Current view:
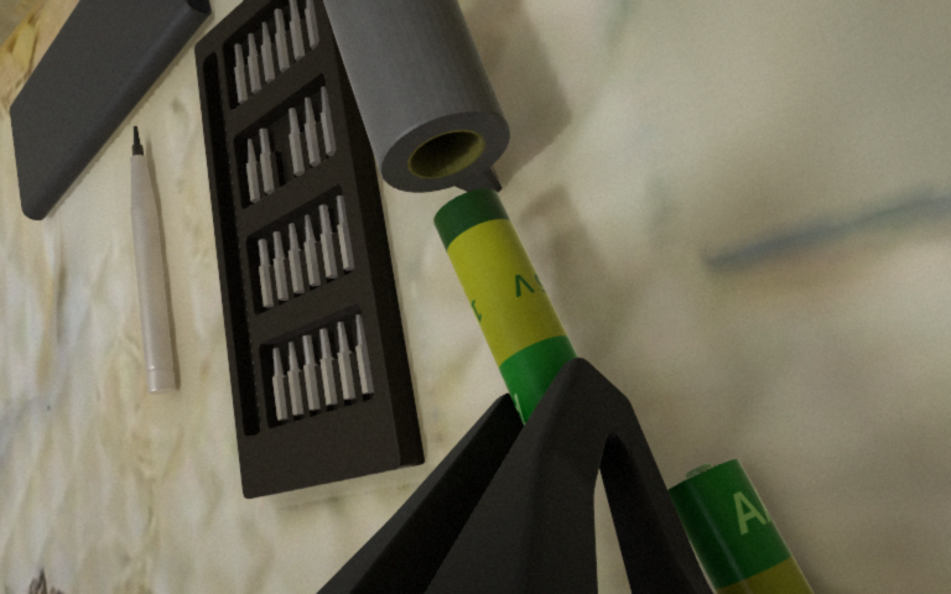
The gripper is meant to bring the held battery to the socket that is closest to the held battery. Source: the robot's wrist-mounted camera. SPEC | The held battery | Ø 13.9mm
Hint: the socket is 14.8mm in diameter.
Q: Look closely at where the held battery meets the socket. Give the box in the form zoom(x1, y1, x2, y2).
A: zoom(330, 80, 700, 450)
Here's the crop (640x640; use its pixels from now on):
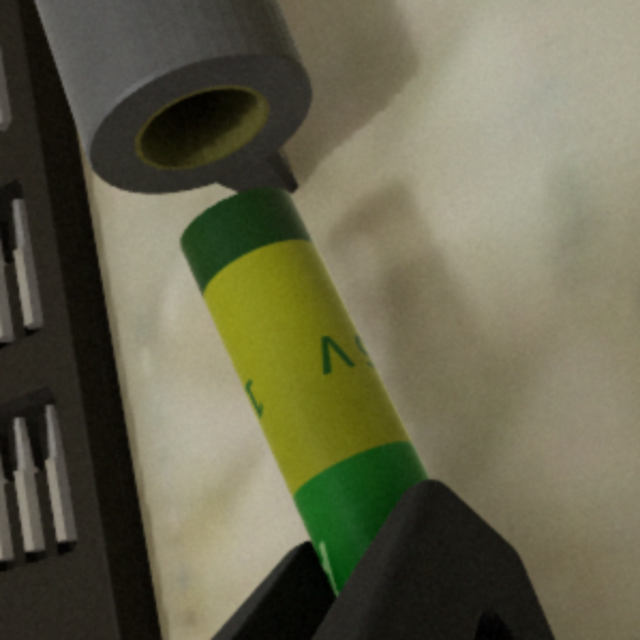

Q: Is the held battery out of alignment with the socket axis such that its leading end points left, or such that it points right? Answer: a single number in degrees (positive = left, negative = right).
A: 4

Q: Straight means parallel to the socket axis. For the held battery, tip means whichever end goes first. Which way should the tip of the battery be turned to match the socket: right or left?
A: Right

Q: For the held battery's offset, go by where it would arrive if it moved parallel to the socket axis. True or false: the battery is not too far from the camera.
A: False

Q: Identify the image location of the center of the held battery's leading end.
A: [235, 221]

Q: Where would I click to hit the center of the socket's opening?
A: [202, 129]

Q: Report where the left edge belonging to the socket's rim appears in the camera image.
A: [141, 152]

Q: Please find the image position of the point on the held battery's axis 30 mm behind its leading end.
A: [344, 454]

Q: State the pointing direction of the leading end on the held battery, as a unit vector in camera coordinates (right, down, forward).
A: [-0.39, -0.86, 0.33]

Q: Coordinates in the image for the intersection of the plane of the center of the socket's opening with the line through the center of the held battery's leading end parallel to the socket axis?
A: [205, 139]
